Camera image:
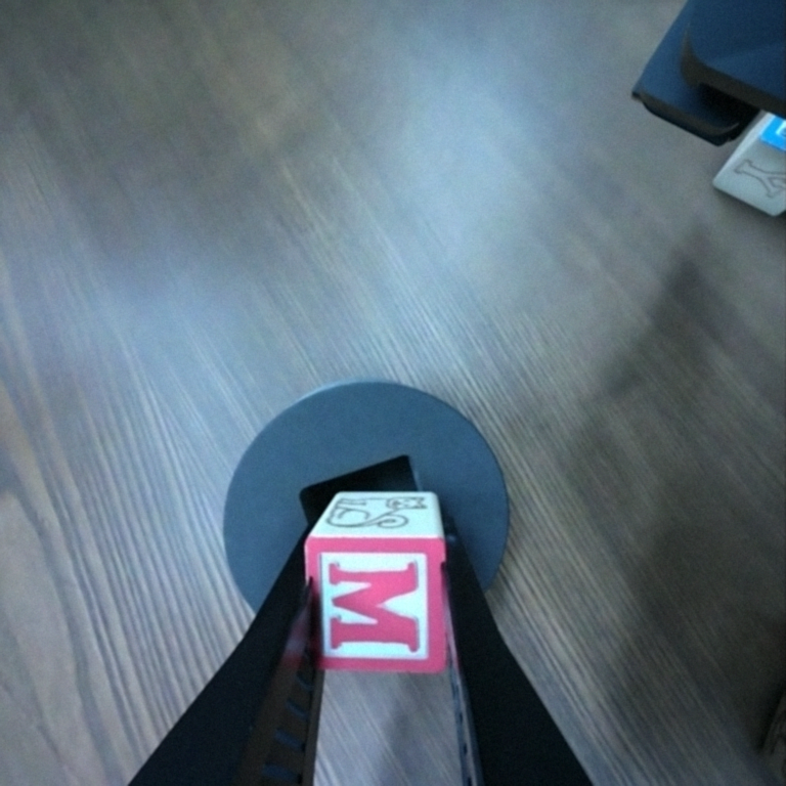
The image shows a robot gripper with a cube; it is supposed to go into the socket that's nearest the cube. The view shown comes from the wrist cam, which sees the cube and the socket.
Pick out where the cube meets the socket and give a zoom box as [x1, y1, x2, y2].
[180, 390, 520, 730]
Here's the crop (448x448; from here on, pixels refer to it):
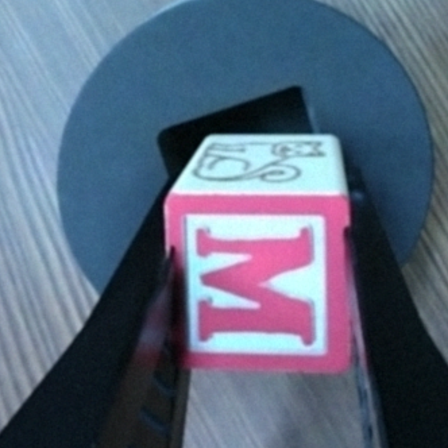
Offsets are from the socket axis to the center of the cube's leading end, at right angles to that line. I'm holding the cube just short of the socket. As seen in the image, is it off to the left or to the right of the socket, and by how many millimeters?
To the right, 3.4 mm
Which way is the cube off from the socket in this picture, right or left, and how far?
Right, 3.4 mm
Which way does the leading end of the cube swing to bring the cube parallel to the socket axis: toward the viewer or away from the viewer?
Toward
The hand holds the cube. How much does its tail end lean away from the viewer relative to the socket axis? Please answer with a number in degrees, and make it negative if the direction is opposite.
-3
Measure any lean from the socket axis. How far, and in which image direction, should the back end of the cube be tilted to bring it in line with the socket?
10° to the right
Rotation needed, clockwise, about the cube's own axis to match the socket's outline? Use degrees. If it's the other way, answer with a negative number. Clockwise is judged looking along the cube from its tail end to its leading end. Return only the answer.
-16
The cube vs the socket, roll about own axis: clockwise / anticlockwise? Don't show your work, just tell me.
Clockwise
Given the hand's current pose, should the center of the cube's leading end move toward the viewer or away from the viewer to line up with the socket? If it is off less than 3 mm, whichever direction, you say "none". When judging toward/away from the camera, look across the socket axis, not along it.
Toward
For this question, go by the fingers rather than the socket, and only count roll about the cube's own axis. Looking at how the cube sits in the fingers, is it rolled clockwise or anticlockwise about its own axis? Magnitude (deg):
2° clockwise
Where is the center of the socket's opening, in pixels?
(253, 179)
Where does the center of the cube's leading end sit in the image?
(272, 201)
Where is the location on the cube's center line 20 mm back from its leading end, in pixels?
(263, 249)
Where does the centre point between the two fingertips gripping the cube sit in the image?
(268, 181)
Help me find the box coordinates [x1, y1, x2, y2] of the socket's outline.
[153, 82, 347, 274]
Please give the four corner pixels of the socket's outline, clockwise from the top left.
(153, 132), (304, 82), (347, 223), (202, 274)
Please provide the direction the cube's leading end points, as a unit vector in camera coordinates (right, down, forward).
[0.06, -0.05, 1.00]
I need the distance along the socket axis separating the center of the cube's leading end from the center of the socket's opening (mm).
5.0
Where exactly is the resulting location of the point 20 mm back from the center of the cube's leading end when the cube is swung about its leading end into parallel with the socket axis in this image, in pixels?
(283, 251)
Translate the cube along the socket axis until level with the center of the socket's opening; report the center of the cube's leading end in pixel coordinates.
(270, 191)
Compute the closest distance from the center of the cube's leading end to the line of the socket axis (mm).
5.1
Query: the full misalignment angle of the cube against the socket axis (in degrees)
10
